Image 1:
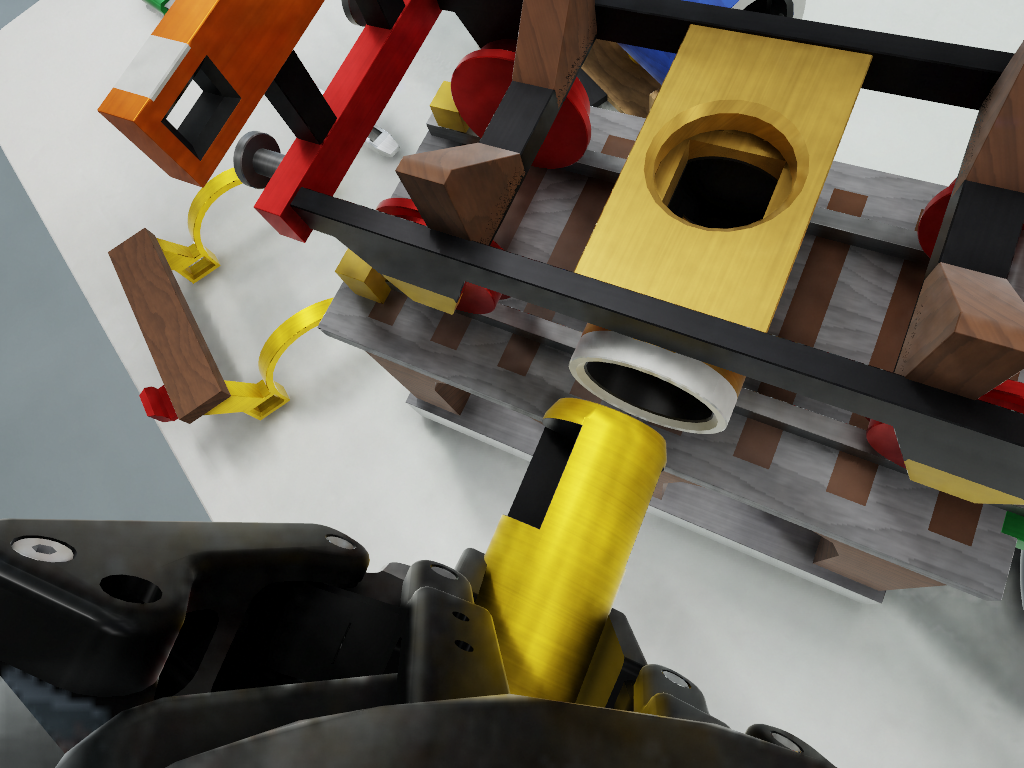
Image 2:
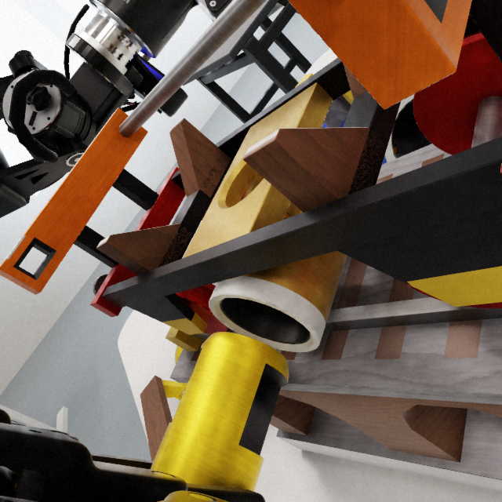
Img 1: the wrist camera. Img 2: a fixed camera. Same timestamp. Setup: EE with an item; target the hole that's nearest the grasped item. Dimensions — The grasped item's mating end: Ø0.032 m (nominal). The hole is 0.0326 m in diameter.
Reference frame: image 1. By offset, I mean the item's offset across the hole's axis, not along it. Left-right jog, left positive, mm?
-5 mm

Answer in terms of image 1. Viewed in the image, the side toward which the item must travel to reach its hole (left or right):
Right

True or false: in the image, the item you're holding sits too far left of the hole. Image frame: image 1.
True

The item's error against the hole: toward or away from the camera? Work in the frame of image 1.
Away

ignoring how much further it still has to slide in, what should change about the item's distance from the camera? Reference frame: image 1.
make it closer

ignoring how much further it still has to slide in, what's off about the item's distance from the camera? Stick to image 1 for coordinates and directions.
it's too far
